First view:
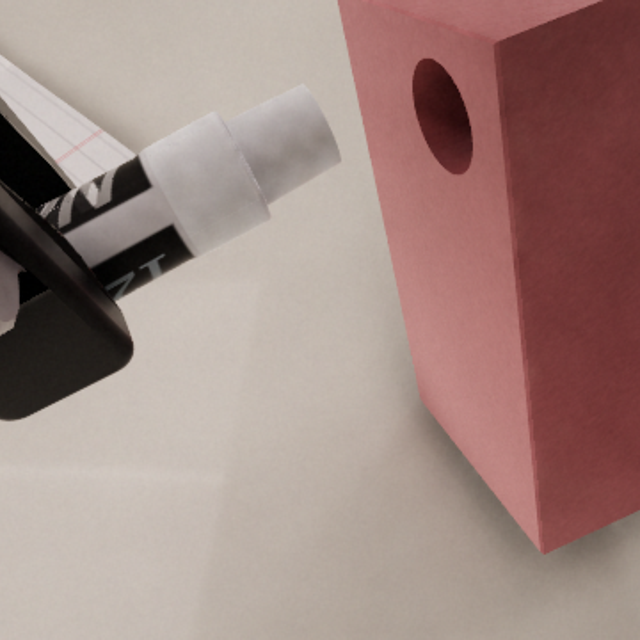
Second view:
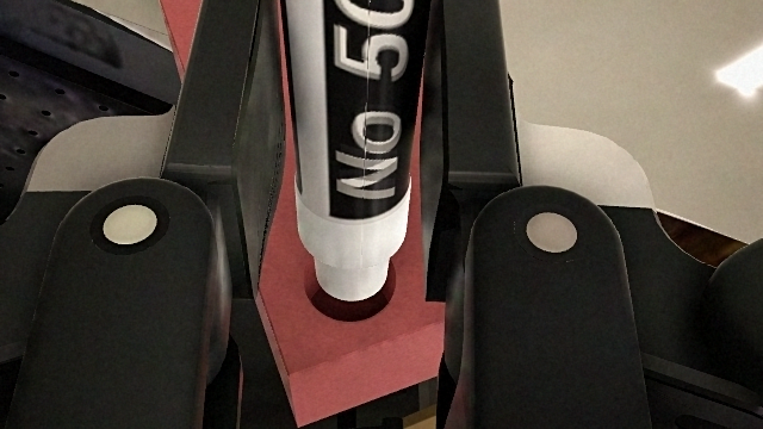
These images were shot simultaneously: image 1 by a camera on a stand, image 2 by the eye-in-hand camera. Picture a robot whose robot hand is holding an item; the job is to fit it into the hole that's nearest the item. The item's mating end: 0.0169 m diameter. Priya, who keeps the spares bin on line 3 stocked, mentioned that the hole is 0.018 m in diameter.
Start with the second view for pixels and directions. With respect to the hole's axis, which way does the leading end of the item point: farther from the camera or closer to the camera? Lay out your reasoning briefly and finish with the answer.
If it were straight, the item would be seen about 26° from end-on
It's seen about 35° from end-on
Its back end leans 35 - 26 = 9° farther from the camera, so its leading end points closer to the camera
So: closer
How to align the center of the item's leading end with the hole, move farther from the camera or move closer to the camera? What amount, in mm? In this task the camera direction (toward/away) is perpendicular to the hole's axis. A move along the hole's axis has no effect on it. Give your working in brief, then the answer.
The second view: leading end at [351, 270], hole at [349, 278]
The first view: leading end at [321, 124], hole at [441, 118]
Let g be the gap along the axis, d the offset away from the second view's camera, and s the offset to the right in the second view
s ≈ 0.3 mm
In the second view it looks 1.3 mm out along the axis: 0.42 g + 0.91 d = 1.3
In the first view it looks 15.4 mm out along the axis: 0.92 g + 0.28 d + 0.27 s = 15.4
Solving: g = 18.9 mm, d = -7.3 mm
So: 7.3 mm farther
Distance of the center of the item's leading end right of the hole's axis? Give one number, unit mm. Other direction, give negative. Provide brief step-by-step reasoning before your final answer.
Leading end at [351, 270], hole at [349, 278]
Gap along the axis ≈ 19.0 mm
Pushed straight in, it lands at [350, 314]
Its miss has a component of 1.5 px right
Scale that way ≈ 5.21 px/mm
Offset = 1.5 / 5.21 = 0.3 mm
So: 0.3
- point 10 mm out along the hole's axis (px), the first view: [380, 142]
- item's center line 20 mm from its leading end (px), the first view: [195, 191]
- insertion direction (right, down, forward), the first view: [0.92, -0.38, 0.09]
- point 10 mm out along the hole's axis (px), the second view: [350, 255]
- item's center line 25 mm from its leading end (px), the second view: [353, 171]
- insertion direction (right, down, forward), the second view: [-0.04, 0.50, 0.87]
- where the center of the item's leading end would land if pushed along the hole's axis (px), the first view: [442, 76]
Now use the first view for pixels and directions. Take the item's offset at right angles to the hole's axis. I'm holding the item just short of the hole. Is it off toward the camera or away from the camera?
It's off toward the camera.
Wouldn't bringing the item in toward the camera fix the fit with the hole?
No
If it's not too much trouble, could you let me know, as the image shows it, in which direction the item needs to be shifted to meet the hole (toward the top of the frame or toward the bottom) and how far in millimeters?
Toward the bottom of the frame, 5.5 mm
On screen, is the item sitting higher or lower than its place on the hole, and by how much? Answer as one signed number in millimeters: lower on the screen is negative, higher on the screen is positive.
+5.5 mm
